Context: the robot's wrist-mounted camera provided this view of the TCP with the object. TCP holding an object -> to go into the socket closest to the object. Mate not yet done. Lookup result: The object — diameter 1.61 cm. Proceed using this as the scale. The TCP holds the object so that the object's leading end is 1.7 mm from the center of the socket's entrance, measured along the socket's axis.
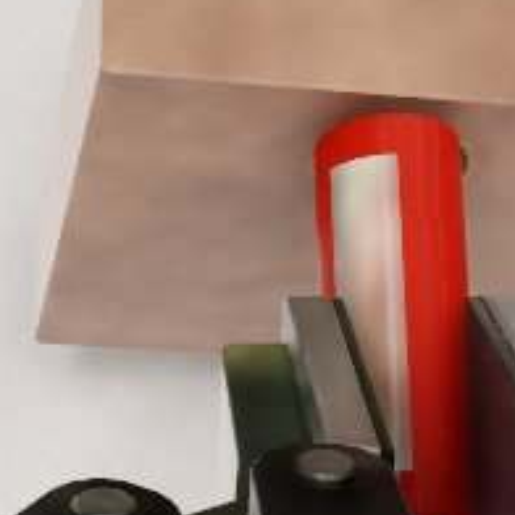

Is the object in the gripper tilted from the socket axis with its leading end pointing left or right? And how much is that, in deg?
0.7° right
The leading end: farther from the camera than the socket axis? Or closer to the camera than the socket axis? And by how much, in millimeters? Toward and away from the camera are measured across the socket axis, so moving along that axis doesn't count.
8.7 mm closer
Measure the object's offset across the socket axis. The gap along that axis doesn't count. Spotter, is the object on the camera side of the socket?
Yes
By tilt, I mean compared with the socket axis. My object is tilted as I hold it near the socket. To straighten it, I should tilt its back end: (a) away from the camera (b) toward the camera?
b
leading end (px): [385, 144]
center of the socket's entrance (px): [390, 168]
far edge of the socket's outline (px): [392, 203]
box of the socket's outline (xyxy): [314, 129, 468, 204]
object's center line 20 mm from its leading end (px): [394, 312]
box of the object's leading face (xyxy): [313, 112, 458, 175]
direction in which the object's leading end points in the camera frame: [0.01, -0.96, 0.29]
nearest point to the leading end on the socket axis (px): [391, 181]
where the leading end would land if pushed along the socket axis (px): [385, 132]
